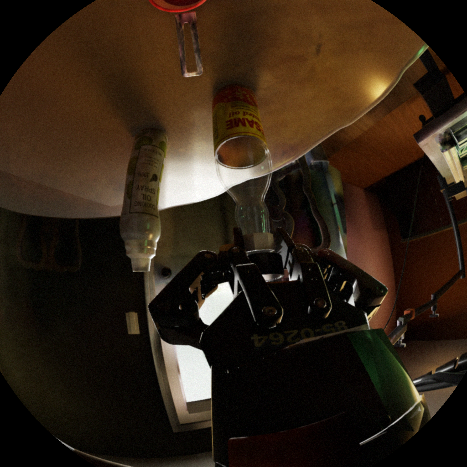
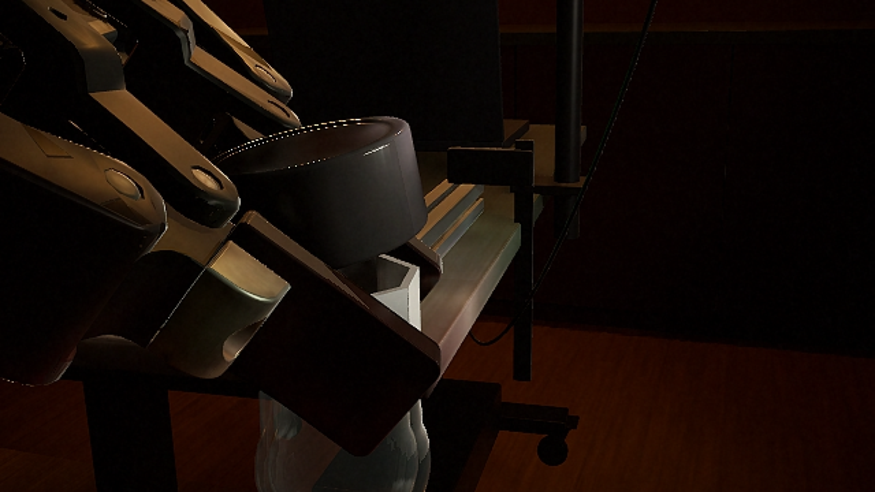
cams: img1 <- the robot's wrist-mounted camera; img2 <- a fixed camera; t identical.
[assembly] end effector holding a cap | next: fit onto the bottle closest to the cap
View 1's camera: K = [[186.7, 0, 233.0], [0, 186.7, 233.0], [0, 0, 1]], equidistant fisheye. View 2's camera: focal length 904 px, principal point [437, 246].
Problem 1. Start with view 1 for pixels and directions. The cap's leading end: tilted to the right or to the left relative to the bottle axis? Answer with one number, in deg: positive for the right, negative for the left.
1

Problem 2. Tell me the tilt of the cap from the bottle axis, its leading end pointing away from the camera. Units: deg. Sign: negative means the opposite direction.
11

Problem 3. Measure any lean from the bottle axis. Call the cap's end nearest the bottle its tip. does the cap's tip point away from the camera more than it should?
yes

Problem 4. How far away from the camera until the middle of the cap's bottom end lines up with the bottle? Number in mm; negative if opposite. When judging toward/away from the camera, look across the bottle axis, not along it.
0

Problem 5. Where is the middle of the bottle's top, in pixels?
[257, 252]

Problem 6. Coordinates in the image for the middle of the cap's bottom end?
[261, 258]

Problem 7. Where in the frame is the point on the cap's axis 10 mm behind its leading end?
[262, 270]

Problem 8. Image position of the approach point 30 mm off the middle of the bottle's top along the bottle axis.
[260, 288]

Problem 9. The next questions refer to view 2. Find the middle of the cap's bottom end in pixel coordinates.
[327, 240]

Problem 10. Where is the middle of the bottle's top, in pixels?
[330, 275]

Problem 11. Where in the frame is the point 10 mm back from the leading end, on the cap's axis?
[312, 184]

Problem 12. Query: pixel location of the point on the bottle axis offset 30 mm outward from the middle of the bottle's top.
[320, 96]

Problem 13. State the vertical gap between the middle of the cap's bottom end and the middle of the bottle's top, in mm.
5

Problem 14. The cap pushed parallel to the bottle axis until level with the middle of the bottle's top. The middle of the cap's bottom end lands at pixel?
[329, 271]

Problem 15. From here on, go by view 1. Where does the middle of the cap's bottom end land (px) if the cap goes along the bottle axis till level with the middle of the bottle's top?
[260, 252]

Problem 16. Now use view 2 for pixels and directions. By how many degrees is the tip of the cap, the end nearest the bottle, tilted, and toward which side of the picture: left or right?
11° to the right

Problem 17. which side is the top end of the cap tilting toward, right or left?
left

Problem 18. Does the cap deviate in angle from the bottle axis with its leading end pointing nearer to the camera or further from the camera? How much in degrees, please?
2 degrees further

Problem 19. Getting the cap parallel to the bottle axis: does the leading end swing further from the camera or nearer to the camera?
Nearer
